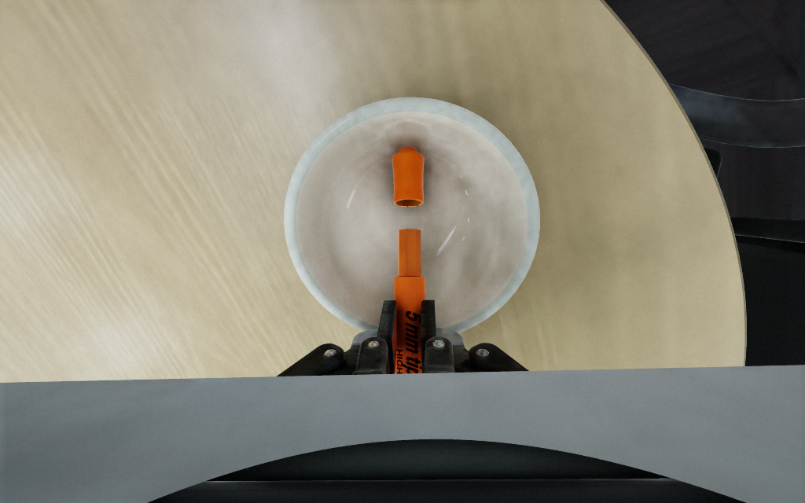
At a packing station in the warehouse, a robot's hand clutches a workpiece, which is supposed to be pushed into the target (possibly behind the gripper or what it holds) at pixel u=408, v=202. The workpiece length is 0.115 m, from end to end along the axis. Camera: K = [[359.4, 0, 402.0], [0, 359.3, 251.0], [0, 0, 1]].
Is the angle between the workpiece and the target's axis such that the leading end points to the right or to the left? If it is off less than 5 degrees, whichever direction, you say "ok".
ok

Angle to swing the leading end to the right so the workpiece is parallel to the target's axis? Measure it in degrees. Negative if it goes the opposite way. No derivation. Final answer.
0

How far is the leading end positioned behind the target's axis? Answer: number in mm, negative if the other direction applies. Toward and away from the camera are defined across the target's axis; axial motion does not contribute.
1.9
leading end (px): [409, 230]
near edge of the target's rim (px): [408, 199]
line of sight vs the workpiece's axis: 79 degrees
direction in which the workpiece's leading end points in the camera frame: [0.00, -0.99, 0.13]
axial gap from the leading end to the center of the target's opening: 16.2 mm
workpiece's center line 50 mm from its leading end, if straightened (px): [410, 318]
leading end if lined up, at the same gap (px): [409, 230]
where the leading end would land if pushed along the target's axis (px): [408, 203]
